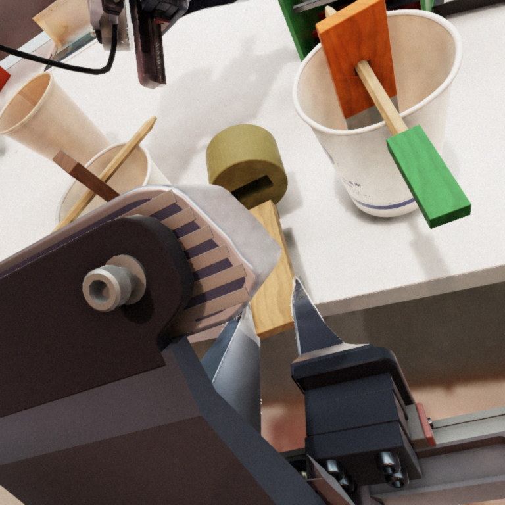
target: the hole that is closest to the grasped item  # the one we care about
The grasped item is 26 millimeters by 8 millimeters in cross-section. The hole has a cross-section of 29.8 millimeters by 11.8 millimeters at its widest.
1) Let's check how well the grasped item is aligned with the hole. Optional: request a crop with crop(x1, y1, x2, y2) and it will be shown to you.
crop(90, 100, 350, 360)
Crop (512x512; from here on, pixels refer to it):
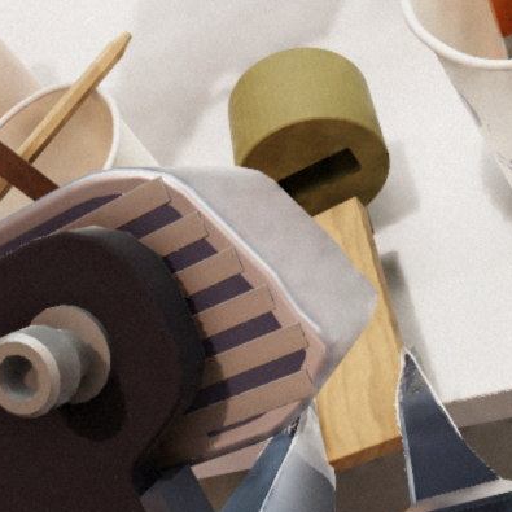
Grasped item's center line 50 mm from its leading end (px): (354, 351)
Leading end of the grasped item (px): (324, 219)
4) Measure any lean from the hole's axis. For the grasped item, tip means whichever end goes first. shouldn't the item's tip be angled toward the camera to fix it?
yes
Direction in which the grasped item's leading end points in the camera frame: [-0.16, -0.79, 0.59]
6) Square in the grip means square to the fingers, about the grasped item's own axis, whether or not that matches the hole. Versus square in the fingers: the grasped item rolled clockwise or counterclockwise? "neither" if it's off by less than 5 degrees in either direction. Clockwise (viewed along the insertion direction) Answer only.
neither
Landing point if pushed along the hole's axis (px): (318, 191)
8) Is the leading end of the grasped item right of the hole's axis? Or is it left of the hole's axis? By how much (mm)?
Right, 0.5 mm
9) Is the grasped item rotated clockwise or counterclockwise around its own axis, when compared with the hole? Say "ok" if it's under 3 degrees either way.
ok
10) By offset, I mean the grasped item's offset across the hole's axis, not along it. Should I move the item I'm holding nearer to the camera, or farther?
I should move it nearer.
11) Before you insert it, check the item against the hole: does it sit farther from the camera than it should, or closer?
Farther
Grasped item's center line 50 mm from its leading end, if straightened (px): (354, 355)
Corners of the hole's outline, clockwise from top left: (265, 187), (348, 146), (363, 169), (283, 207)
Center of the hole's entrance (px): (314, 178)
